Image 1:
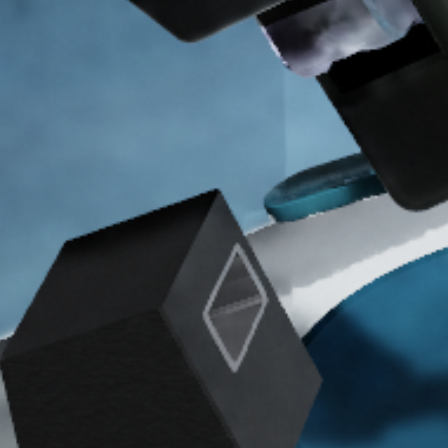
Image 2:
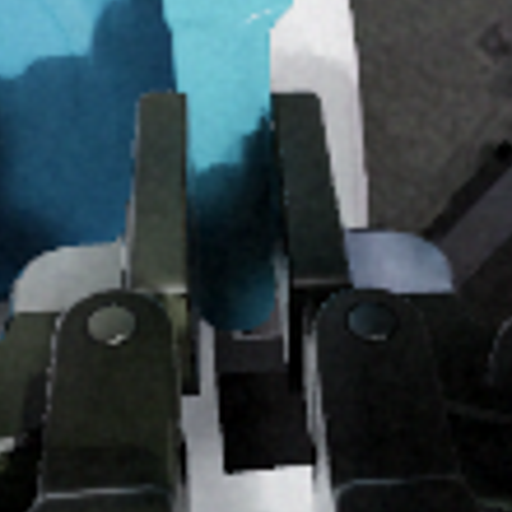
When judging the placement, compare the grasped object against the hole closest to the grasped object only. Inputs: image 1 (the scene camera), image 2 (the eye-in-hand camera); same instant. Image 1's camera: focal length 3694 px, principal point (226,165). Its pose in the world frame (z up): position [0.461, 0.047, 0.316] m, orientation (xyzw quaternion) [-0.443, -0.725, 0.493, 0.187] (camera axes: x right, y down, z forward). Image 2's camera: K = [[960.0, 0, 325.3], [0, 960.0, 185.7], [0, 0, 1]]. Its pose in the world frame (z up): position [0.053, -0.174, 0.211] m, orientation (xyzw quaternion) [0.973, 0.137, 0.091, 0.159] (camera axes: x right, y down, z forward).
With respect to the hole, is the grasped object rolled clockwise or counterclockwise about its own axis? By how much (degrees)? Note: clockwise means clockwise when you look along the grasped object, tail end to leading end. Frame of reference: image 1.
clockwise, 4 degrees

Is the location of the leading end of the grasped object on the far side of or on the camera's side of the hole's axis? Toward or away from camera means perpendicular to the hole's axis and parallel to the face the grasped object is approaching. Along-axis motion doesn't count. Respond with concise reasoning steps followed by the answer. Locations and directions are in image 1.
Image 1: leading end at (267,204), hole at (236,307)
Image 2: leading end at (236,326), hole at (292,313)
Let g be the gap along the axis, d the offset away from image 1's camera, and s the offset downward in image 1
s ≈ -12.6 mm
In image 1 it looks 9.1 mm out along the axis: 0.91 g + 0.41 d + 0.01 s = 9.1
In image 2 it looks -9.2 mm across the axis (right is positive): -0.95 d + 0.31 s = -9.2
Solving: g = 7.6 mm, d = 5.6 mm
Answer: far side

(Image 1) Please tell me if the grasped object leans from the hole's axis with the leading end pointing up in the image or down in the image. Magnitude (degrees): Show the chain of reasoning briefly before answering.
Leading end at (267,204)
10 mm back along its center line: (328,186)
If it were straight, that would be at (327,184)
The difference has a component of 2.1 px down in the image
At about 6.91 px/mm, that's 2.1 / 6.91 = 0.3 mm
Its tail end leans asin(0.3 / 10) = 2° that way, so its leading end points up in the image
Answer: up, 2 degrees

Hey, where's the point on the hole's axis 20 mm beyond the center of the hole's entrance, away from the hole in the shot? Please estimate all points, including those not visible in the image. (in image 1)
(357,266)

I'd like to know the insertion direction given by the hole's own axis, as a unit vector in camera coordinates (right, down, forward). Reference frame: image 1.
[-0.86, 0.30, 0.40]

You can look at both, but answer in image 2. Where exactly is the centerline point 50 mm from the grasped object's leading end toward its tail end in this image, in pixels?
(221,55)

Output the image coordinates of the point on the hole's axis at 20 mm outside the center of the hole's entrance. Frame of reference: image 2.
(290,226)

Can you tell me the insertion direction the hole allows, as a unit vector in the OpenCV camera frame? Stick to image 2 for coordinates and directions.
[0.00, 0.79, 0.61]

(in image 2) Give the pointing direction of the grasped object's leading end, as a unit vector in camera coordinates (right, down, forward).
[-0.01, 0.81, 0.59]

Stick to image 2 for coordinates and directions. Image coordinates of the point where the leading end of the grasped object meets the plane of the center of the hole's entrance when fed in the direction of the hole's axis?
(238,358)

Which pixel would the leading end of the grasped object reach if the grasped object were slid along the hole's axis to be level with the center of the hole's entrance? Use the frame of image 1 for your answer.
(223,220)
